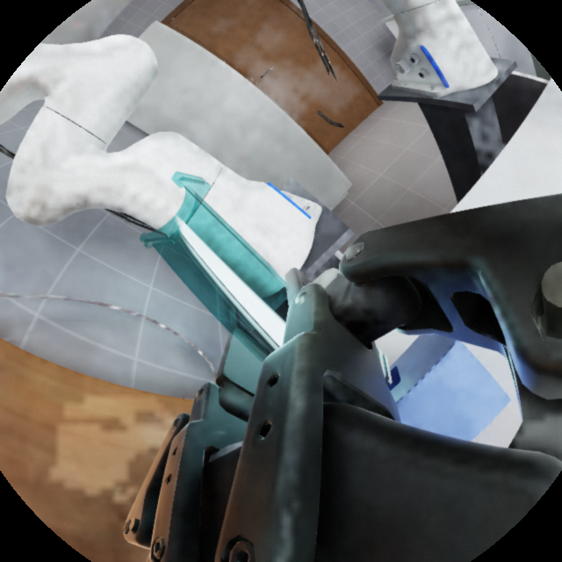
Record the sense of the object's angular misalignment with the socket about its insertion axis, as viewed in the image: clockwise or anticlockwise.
clockwise

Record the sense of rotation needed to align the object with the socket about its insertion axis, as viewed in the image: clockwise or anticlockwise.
anticlockwise

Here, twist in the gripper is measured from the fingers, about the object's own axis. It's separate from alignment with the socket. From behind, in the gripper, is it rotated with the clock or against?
with

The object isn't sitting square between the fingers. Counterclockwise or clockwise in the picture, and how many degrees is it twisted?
Clockwise, 9°

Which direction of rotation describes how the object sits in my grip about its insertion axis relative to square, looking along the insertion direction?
Clockwise

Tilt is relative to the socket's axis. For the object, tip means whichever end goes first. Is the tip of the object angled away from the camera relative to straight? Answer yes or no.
yes

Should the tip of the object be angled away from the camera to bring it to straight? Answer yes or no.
no
